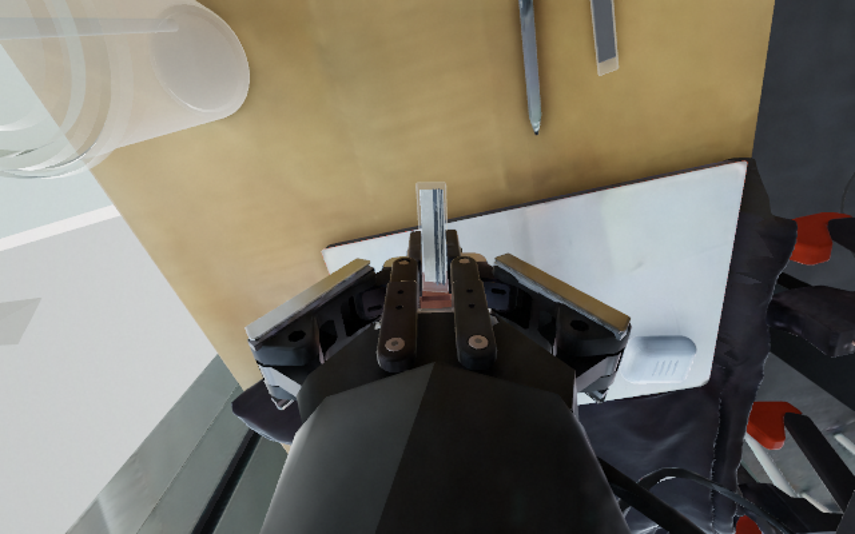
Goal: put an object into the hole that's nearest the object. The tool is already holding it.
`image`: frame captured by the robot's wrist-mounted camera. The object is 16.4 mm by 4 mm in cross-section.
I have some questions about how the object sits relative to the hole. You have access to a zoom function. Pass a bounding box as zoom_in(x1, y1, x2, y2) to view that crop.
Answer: zoom_in(360, 170, 500, 310)
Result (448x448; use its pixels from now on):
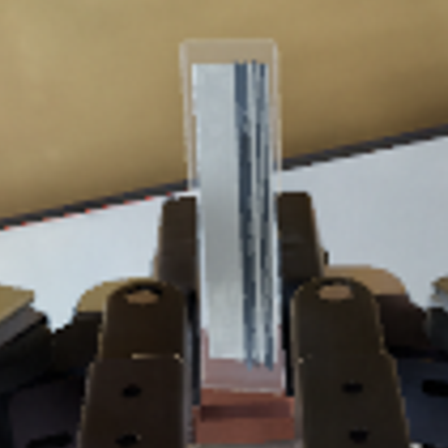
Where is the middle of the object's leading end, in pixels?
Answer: (243, 387)
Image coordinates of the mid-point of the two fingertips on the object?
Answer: (237, 246)
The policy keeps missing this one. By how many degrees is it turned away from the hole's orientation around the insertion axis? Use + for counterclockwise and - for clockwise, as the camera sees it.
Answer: -12°
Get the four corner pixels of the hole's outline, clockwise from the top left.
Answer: (199, 405), (291, 401), (293, 417), (198, 421)
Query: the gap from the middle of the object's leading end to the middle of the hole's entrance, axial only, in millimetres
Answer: 4.2 mm
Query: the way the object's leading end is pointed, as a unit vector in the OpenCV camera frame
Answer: [0.05, 0.90, 0.43]
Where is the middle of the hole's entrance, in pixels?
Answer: (245, 411)
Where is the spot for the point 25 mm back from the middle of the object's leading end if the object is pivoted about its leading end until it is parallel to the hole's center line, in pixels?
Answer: (239, 270)
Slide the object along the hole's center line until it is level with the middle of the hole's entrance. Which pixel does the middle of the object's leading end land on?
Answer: (244, 405)
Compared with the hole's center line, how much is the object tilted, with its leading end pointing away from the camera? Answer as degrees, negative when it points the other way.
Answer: -1
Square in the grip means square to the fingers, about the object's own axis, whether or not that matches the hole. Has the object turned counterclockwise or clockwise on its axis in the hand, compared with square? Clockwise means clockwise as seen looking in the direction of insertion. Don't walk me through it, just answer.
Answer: clockwise
